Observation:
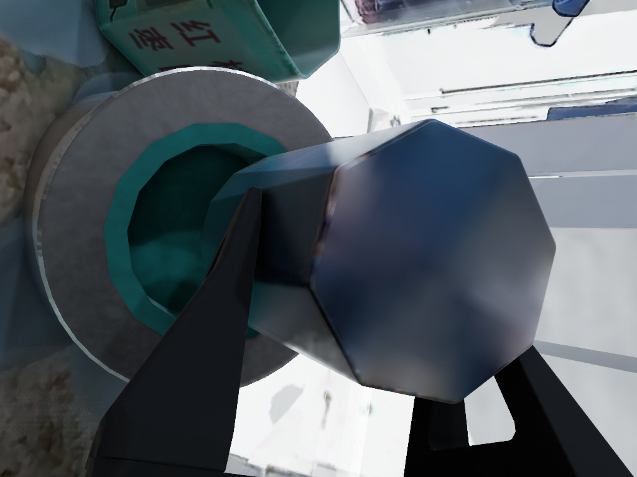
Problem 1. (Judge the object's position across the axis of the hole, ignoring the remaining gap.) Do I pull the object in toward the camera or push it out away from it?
Pull it in toward the camera, 25.5 mm.
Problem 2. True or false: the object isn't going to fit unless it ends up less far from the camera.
True
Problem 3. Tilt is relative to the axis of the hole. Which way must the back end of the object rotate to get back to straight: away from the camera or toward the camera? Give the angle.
Away from the camera, 13.5°
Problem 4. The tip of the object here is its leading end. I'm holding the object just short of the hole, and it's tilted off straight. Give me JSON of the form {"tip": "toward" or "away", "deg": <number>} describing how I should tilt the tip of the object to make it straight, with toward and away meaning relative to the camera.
{"tip": "toward", "deg": 13.5}
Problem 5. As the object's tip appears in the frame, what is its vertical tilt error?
Tip tilted down
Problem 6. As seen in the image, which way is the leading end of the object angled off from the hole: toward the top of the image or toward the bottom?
bottom
